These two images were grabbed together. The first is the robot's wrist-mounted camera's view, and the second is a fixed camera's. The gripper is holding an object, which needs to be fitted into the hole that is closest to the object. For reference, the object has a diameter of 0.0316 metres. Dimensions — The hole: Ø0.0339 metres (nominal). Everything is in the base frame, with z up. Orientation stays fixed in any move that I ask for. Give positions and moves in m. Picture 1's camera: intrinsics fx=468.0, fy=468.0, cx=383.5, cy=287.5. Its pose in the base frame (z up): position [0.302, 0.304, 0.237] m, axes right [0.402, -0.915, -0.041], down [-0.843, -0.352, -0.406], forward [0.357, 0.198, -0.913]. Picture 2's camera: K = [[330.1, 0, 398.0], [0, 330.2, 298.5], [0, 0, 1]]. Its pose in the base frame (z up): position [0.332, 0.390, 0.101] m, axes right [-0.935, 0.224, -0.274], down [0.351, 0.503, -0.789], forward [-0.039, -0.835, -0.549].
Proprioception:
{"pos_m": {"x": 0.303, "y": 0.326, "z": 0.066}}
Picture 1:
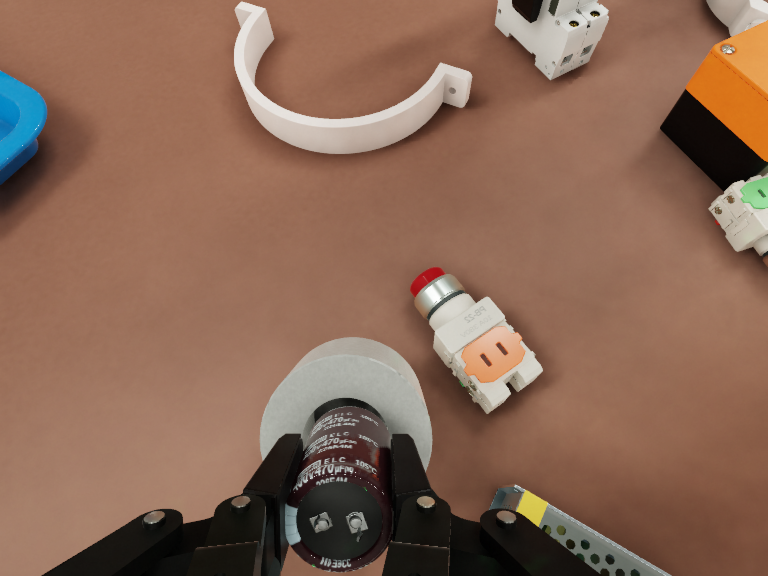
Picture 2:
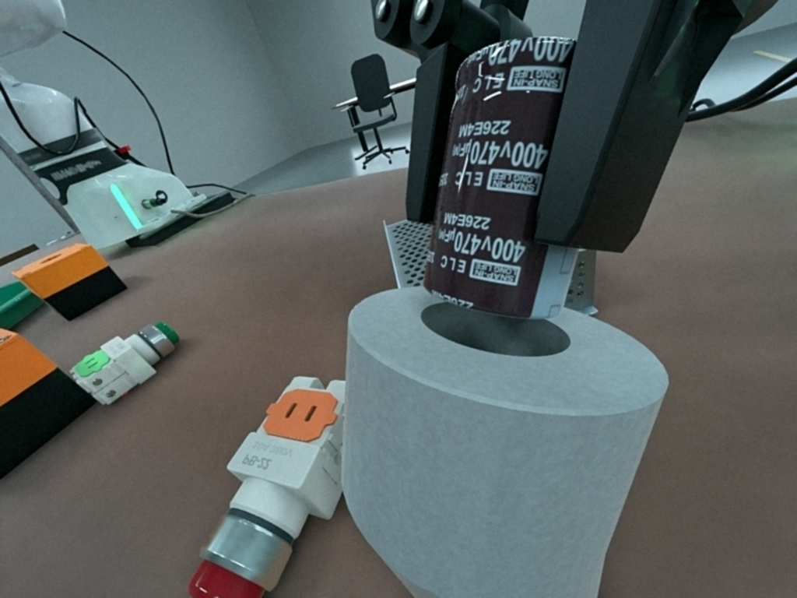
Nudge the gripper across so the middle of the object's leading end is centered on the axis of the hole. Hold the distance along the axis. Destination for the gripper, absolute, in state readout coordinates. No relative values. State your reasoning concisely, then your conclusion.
Now at {"x": 0.303, "y": 0.326, "z": 0.066}
Move by {"x": -0.001, "y": 0.002, "z": 0.000}
x: 0.303 - 0.001 = 0.302
y: 0.326 + 0.002 = 0.328
z: 0.066 + 0.000 = 0.066
Answer: {"x": 0.302, "y": 0.328, "z": 0.066}
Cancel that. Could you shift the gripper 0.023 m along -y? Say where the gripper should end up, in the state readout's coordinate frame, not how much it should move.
{"x": 0.303, "y": 0.303, "z": 0.066}
